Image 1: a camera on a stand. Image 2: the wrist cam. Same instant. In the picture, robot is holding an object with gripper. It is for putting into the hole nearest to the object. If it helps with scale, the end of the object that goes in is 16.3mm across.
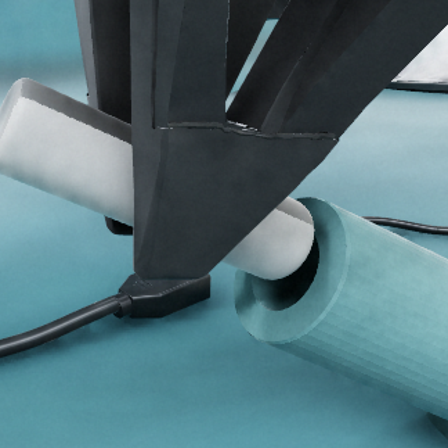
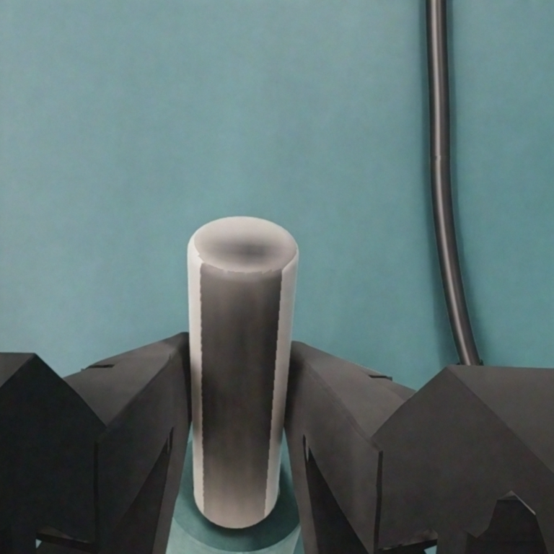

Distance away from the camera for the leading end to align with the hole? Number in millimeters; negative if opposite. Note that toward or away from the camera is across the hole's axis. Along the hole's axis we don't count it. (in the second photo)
+5

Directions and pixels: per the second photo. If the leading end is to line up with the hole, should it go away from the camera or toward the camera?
away

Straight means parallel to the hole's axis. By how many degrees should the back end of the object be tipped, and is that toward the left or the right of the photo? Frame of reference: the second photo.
5.9°, toward the right.

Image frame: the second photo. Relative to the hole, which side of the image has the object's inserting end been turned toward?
Right
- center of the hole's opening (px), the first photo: [282, 266]
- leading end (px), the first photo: [283, 241]
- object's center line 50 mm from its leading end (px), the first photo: [48, 140]
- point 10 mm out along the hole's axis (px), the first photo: [239, 246]
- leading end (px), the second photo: [235, 495]
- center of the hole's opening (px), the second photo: [236, 485]
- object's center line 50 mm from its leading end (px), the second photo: [244, 289]
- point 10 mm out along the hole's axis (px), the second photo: [243, 454]
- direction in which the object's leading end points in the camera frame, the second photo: [-0.06, 0.82, 0.58]
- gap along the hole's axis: 3 mm
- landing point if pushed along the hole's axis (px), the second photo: [233, 505]
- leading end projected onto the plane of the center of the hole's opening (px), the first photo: [296, 247]
